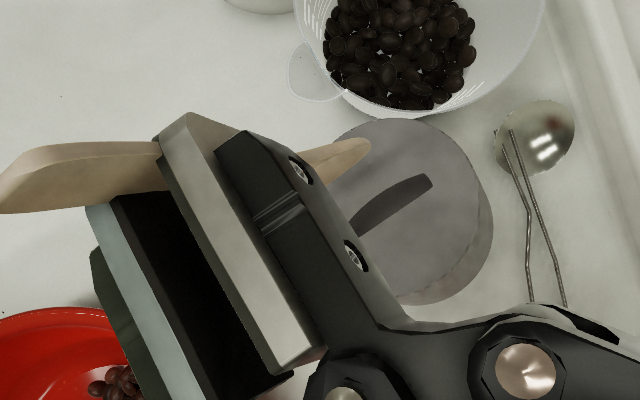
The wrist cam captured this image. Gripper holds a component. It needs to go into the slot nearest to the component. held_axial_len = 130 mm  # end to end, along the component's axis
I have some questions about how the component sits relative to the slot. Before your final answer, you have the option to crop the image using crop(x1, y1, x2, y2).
crop(270, 90, 480, 300)
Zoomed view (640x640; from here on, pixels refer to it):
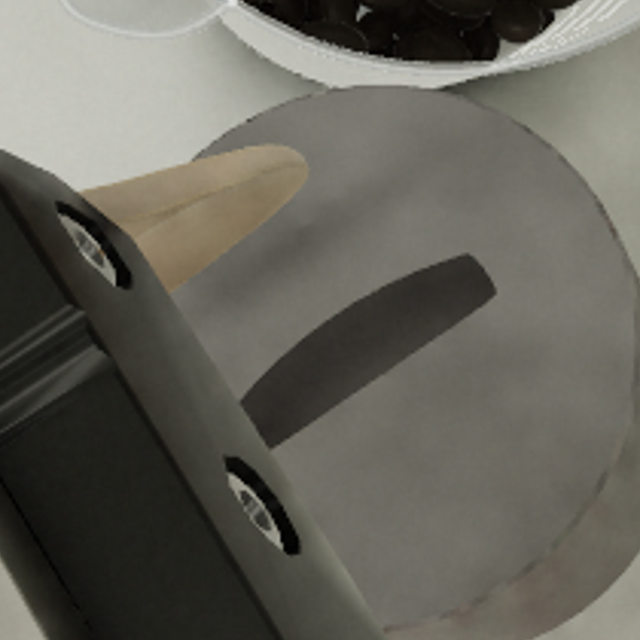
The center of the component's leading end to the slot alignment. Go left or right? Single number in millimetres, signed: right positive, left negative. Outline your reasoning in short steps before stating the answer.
Leading end at [216, 245], slot at [350, 349]
Gap along the axis ≈ 27.5 mm
Pushed straight in, it lands at [294, 308]
Its miss has a component of 55.3 px left
Scale that way ≈ 8.39 px/mm
Offset = 55.3 / 8.39 = 6.6 mm
Answer: 6.6
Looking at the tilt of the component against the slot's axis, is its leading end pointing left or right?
Left
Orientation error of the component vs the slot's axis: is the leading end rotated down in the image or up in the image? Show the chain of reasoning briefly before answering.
Leading end at [216, 245]
20 mm back along its center line: [157, 246]
If it were straight, that would be at [144, 188]
The difference has a component of 57.3 px down in the image
At about 10.38 px/mm, that's 57.3 / 10.38 = 5.5 mm
Its rear end leans asin(5.5 / 20) = 16° that way, so its leading end points up in the image
Answer: Up
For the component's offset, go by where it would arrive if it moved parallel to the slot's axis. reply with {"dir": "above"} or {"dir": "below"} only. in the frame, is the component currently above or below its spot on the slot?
{"dir": "above"}
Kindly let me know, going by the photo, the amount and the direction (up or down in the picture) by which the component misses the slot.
Up, 5.5 mm
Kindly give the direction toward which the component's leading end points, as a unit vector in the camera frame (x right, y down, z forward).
[0.30, -0.05, 0.95]
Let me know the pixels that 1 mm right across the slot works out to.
8.5
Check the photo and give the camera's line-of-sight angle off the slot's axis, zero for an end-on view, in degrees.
20°
